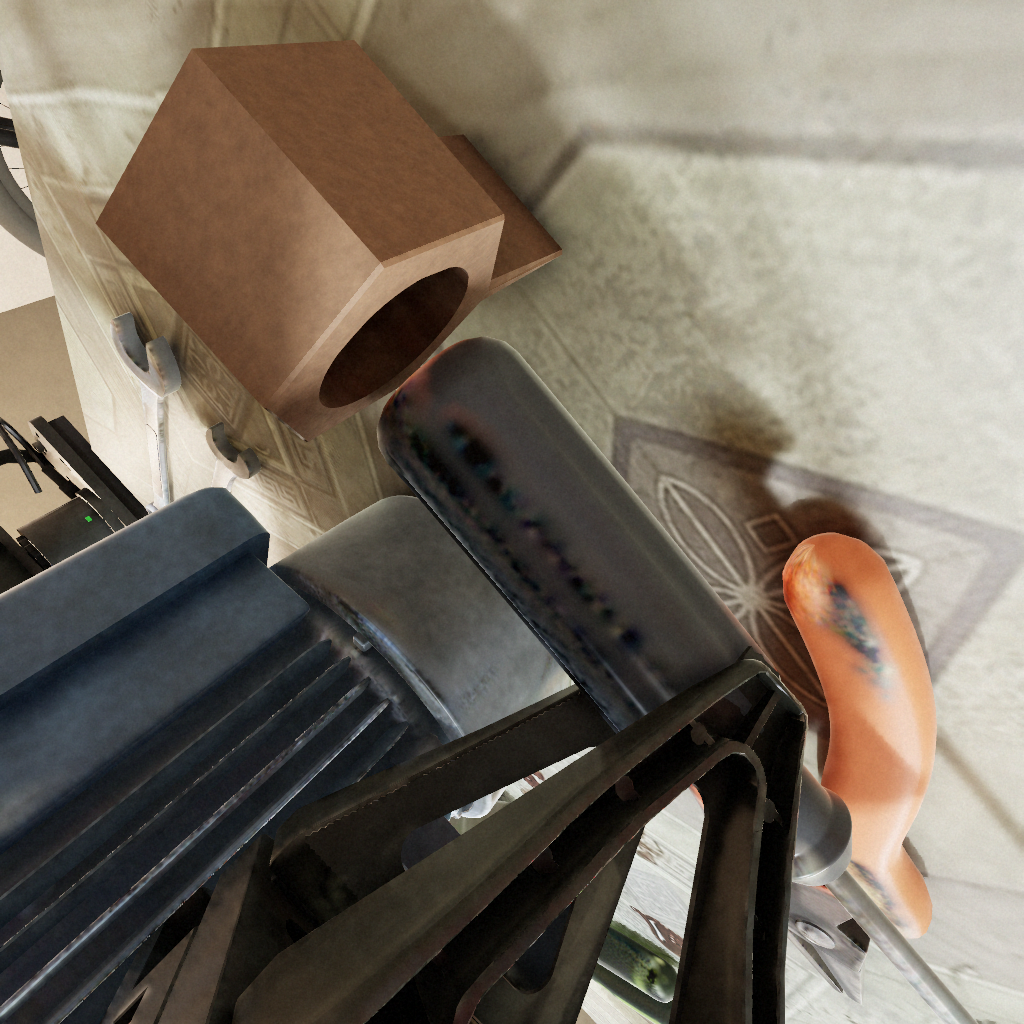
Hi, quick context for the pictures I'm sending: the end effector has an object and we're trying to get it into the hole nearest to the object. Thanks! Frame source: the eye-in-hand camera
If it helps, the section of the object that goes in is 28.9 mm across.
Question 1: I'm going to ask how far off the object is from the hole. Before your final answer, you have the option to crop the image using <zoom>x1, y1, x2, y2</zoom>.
<zoom>250, 170, 800, 720</zoom>
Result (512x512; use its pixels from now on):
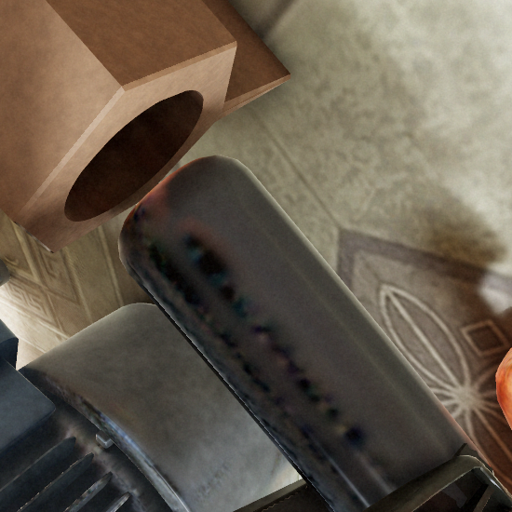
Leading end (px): (164, 192)
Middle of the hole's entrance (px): (136, 160)
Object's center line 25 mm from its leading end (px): (252, 299)
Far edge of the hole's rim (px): (152, 177)
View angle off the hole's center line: 73°
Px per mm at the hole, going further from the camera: 1.8
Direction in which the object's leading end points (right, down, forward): [-0.64, -0.77, -0.05]
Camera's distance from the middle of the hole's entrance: 9.6 cm
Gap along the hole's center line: 6 mm
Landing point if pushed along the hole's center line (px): (141, 167)
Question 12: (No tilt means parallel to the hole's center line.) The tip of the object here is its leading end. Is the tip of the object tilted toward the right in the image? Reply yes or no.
yes
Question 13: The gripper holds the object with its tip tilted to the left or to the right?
The tip is tilted to the right.
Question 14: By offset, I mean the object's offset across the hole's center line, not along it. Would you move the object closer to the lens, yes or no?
Yes
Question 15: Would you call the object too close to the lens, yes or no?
No
